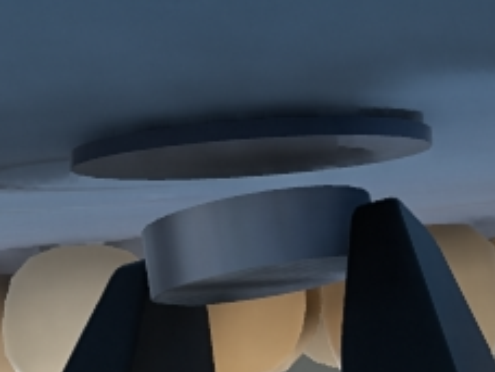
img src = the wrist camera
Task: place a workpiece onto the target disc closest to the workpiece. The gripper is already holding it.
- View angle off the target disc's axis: 84°
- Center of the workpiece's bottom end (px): (255, 215)
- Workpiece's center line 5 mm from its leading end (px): (265, 272)

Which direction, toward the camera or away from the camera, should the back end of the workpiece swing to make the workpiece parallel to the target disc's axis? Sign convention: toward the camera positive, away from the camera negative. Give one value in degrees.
-7

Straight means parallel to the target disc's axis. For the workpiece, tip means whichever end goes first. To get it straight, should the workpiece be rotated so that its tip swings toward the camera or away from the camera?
Toward the camera

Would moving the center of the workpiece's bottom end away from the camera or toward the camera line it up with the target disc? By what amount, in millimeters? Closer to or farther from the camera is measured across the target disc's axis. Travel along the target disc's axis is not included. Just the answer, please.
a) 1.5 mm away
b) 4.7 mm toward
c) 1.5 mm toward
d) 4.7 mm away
b

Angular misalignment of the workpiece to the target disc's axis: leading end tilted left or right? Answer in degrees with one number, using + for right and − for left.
-6

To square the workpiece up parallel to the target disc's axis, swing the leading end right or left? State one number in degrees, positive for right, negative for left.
6
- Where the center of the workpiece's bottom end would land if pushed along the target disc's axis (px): (251, 166)
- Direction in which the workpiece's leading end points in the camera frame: [-0.16, -0.97, 0.19]
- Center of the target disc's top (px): (250, 160)
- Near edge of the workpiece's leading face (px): (252, 192)
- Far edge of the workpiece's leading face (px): (257, 235)
